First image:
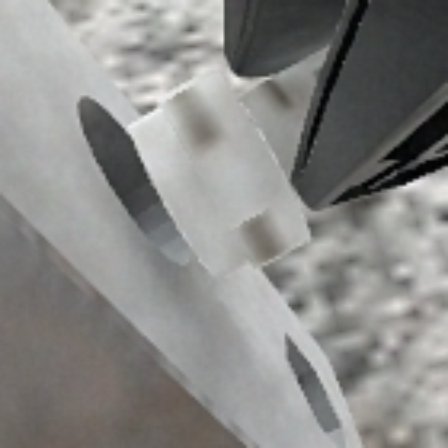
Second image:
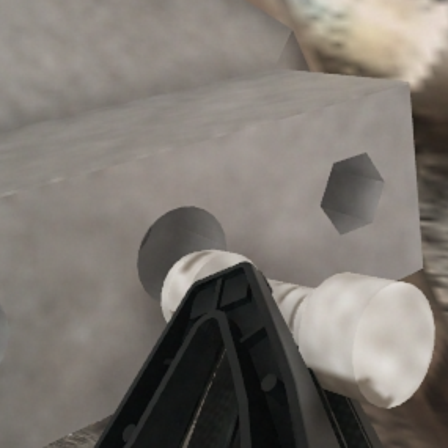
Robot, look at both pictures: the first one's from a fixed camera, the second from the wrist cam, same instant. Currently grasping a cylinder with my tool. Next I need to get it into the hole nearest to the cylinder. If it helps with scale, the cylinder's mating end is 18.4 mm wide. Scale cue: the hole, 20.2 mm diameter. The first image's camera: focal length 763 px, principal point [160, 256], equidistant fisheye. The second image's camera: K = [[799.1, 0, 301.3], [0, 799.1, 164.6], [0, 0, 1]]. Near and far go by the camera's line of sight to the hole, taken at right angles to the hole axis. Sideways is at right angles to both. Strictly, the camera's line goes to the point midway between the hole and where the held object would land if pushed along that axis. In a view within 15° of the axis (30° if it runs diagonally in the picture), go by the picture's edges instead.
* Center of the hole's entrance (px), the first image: [136, 179]
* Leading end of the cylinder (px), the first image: [169, 205]
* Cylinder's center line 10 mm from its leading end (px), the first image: [261, 153]
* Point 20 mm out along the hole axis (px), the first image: [303, 75]
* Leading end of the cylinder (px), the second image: [196, 293]
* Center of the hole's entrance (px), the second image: [183, 256]
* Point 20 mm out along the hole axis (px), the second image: [239, 282]
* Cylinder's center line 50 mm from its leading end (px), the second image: [385, 342]
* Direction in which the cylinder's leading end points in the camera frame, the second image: [-0.68, -0.03, 0.73]
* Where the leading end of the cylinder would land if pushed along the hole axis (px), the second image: [188, 290]
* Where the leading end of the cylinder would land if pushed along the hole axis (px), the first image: [144, 221]
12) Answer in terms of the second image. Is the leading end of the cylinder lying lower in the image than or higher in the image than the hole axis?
Lower
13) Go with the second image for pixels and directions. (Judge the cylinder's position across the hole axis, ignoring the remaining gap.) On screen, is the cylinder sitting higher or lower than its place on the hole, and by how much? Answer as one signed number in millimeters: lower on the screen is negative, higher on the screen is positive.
-5.5 mm
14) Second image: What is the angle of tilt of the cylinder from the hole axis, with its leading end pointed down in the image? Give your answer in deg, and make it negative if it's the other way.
+8.2
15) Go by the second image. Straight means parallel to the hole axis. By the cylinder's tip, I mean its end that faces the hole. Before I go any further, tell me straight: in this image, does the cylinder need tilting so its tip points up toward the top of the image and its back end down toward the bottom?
Yes
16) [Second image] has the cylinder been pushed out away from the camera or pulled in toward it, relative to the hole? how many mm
pushed out away from the camera, 5.0 mm
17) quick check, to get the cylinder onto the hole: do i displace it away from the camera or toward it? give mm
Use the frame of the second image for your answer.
toward the camera, 5.0 mm
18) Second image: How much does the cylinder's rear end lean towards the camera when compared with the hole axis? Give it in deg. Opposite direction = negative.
-0.6
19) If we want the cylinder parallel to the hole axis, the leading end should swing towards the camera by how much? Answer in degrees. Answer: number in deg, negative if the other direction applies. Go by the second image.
-0.6
